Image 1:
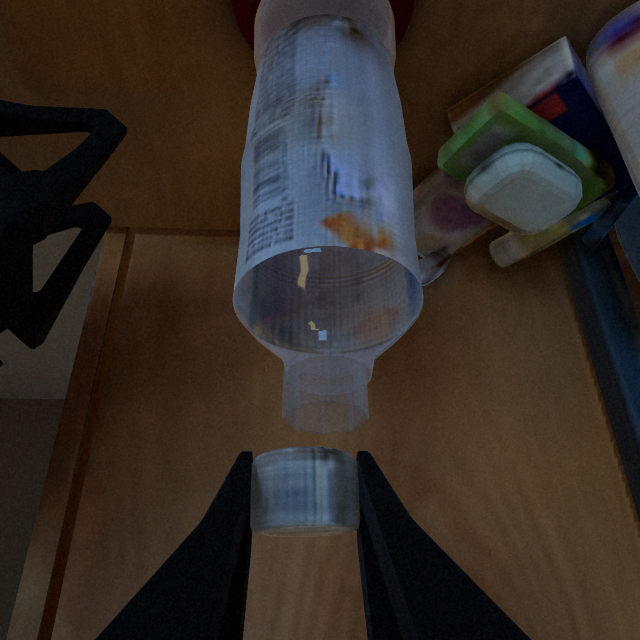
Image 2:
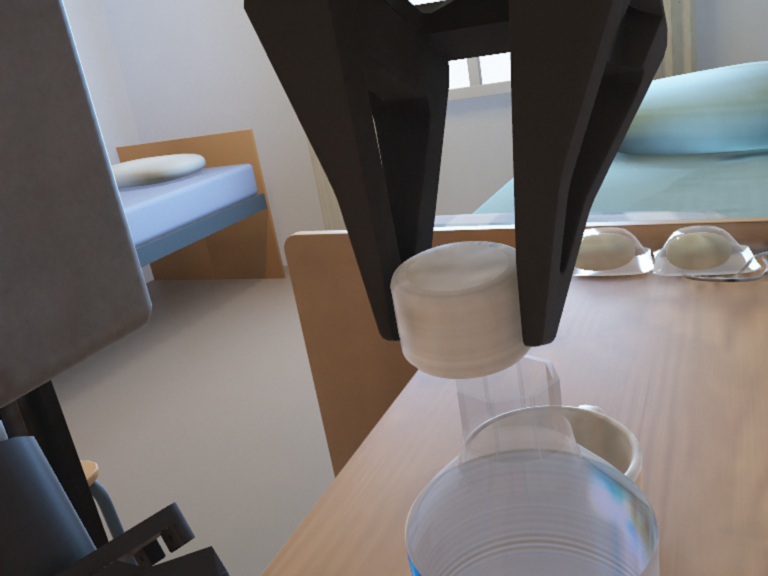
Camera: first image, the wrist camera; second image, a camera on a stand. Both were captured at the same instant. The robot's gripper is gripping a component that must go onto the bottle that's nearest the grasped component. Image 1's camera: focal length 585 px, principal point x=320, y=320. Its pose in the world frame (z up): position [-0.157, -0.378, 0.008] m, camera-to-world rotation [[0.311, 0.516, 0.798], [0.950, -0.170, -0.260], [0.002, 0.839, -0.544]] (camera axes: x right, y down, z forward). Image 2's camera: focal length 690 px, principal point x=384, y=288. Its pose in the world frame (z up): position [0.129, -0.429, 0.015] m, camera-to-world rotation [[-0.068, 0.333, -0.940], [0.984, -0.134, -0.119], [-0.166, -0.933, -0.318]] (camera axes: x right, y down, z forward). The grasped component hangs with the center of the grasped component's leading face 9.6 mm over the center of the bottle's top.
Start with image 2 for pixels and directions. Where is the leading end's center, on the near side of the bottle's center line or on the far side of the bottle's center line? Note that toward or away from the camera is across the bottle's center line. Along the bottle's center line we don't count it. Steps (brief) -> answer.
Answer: Image 2: leading end at x=469, y=345, bottle at x=505, y=376
Image 1: leading end at x=304, y=457, bottle at x=325, y=418
Let g be the gap along the axis, d the offset away from image 2's camera, and s the offset to the right in image 2
s ≈ -6.9 mm
In image 2 it looks 7.4 mm out along the axis: 0.89 g + 0.46 d + 0.01 s = 7.4
In image 1 it looks 10.5 mm out along the axis: 0.92 g - 0.38 d - 0.11 s = 10.5
Solving: g = 9.6 mm, d = -2.4 mm
Answer: Near side
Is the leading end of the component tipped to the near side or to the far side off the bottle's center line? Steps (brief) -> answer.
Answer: If it were straight, the component would be seen about 66° from end-on
It's seen about 59° from end-on
Its rear end leans 66 - 59 = 7° to the near side, so its leading end points to the far side
Answer: Far side
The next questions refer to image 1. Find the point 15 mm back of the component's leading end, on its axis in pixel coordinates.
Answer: x=305, y=514
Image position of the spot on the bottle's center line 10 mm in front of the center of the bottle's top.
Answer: x=325, y=453
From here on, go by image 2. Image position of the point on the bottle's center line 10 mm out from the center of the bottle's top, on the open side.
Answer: x=500, y=335
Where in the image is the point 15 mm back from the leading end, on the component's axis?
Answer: x=459, y=284
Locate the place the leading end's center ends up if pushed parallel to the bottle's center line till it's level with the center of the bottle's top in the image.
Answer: x=475, y=384
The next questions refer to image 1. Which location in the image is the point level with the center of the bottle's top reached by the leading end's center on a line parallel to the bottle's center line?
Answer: x=304, y=424
